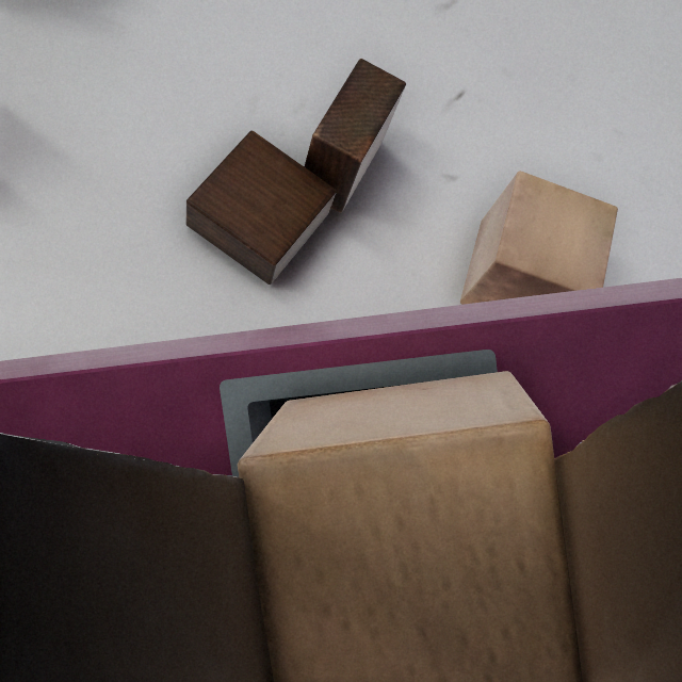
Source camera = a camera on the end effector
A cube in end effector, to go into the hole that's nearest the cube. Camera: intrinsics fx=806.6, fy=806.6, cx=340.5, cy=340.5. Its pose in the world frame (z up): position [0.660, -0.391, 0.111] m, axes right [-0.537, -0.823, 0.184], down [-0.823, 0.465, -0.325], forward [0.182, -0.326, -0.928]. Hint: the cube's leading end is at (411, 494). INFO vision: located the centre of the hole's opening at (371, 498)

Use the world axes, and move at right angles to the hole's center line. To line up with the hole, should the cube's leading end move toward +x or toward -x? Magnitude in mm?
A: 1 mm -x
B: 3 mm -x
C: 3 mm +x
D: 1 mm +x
D
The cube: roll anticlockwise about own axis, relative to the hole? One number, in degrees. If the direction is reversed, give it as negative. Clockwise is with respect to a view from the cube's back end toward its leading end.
1
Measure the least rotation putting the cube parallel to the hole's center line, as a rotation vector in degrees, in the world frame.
[1, 0, 0]
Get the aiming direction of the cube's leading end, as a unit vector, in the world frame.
[0.23, -0.45, -0.86]
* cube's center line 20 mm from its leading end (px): (411, 550)
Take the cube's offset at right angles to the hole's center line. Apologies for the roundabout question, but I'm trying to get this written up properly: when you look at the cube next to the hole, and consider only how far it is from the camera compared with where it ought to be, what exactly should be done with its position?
Move it farther from the camera
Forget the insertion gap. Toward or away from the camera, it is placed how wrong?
Too much toward the camera
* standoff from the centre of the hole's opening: 5 mm
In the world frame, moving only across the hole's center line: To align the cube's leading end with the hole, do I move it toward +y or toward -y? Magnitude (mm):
+y, 5 mm
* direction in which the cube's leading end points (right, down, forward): [0.09, -0.12, 0.99]
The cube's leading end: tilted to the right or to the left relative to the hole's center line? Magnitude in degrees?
0°
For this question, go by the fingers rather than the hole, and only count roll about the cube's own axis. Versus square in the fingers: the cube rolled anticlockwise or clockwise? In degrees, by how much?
anticlockwise, 1°
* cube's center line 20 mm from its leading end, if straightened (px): (413, 548)
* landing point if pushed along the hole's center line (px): (411, 484)
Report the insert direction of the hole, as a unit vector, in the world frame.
[0.23, -0.44, -0.87]
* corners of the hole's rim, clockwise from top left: (246, 402), (471, 376), (496, 594), (276, 613)
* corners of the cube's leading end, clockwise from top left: (283, 400), (511, 369), (540, 588), (318, 612)
